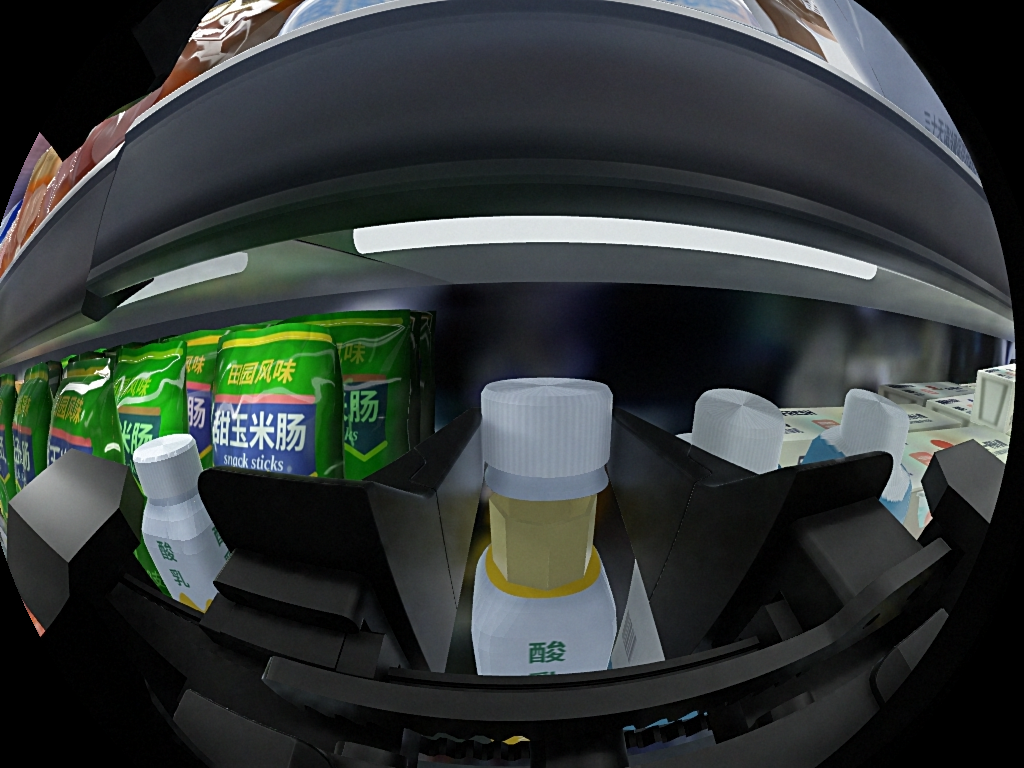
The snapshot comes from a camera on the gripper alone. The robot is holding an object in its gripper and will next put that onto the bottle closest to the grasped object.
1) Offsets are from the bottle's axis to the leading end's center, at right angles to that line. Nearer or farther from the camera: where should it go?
nearer

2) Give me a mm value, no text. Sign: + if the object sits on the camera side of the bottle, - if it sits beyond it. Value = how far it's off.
-5.3

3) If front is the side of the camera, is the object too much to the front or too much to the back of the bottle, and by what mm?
Too much to the back, 5.3 mm.

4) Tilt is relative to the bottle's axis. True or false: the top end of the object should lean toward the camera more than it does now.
True
